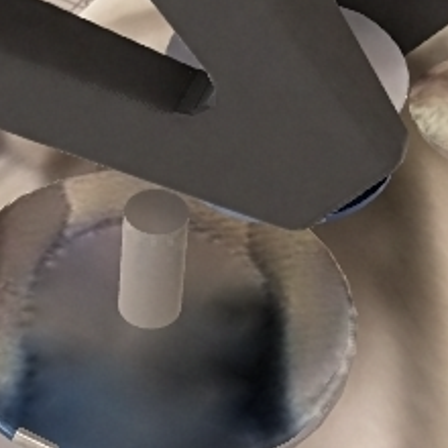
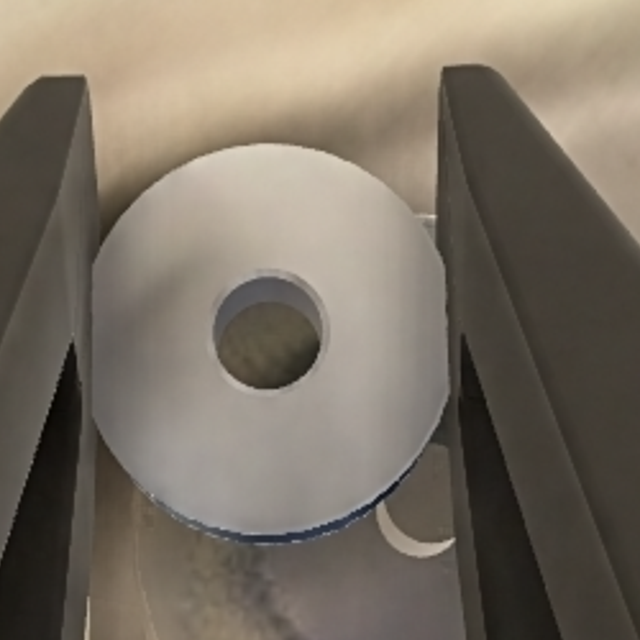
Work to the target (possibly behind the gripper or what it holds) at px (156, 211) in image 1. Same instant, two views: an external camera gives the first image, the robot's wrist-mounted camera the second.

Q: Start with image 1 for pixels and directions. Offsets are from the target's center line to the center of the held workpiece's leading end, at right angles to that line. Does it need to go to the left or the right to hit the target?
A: left
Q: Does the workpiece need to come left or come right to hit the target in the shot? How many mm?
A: Left, 10.0 mm
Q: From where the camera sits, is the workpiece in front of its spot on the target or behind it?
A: behind
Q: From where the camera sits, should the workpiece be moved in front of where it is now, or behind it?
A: in front
